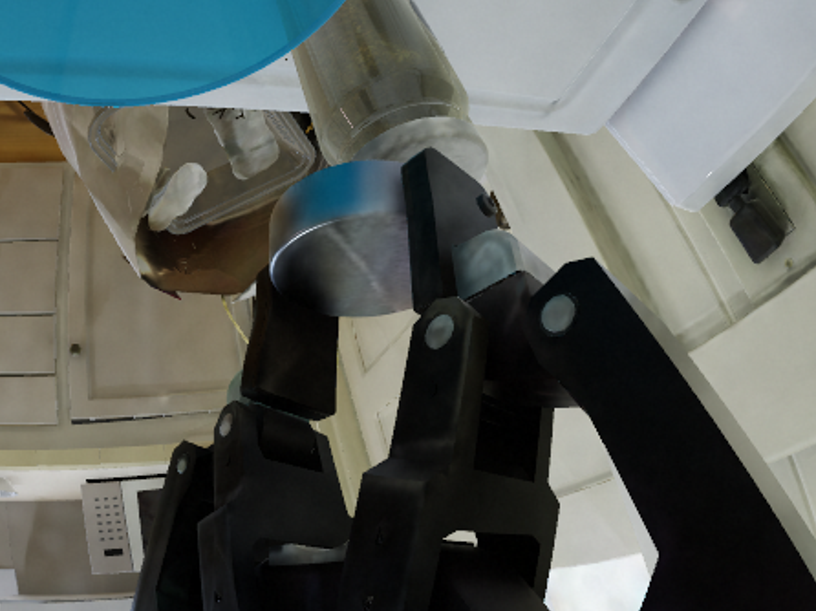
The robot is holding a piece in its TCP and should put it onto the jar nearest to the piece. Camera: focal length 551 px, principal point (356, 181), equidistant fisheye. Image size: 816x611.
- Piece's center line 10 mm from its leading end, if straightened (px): (377, 259)
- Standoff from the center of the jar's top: 7.9 mm
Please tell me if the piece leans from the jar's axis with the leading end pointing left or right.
Right
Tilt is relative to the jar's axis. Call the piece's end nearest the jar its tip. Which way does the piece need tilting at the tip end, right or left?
Left
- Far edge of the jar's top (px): (429, 219)
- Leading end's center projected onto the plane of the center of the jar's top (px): (356, 195)
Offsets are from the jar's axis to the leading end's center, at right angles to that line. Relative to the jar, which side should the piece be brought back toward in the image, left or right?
Right
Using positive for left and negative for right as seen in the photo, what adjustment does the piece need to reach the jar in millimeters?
-15.8 mm
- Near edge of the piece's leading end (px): (339, 161)
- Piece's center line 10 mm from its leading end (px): (368, 258)
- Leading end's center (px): (365, 222)
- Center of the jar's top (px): (420, 184)
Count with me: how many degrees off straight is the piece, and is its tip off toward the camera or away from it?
8 degrees, away from the camera.
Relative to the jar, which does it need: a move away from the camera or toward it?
away
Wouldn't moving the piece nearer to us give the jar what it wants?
No
